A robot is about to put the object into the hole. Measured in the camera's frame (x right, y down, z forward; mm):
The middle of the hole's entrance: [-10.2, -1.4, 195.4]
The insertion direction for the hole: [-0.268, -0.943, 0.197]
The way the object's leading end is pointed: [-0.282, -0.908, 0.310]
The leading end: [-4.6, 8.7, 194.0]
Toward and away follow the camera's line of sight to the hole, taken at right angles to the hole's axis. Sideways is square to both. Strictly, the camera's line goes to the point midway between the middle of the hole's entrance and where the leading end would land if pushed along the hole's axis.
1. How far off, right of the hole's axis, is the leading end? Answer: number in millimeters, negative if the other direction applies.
3
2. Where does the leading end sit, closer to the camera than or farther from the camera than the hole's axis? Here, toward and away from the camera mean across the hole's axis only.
Farther
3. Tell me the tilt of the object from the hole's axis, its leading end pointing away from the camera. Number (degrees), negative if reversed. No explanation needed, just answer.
7
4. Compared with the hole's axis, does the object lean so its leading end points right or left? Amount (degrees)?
Left, 1 degree
